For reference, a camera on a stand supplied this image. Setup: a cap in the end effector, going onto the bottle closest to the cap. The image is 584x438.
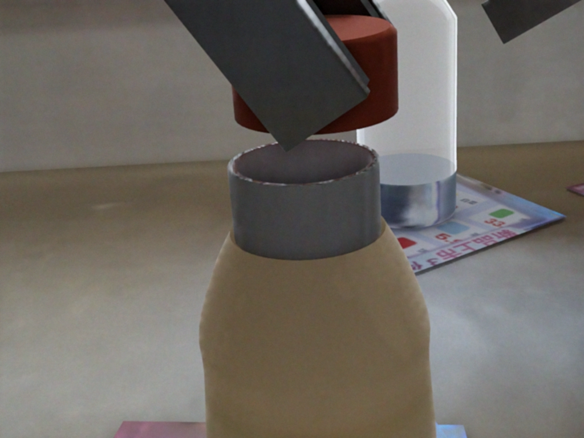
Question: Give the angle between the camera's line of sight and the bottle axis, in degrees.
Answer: 72°

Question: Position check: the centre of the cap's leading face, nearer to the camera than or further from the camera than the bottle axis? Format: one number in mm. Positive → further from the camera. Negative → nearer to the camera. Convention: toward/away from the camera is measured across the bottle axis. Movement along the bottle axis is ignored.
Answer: 11.3

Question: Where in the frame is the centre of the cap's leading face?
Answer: [316, 111]

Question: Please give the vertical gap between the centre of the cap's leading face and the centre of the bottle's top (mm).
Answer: 8.8 mm

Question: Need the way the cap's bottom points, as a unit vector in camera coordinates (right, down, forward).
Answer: [0.06, 0.92, 0.38]

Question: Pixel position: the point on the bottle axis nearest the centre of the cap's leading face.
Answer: [300, 124]

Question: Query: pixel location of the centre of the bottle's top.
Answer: [302, 160]

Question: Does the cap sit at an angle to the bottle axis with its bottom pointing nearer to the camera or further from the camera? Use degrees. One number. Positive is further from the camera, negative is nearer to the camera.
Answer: 0
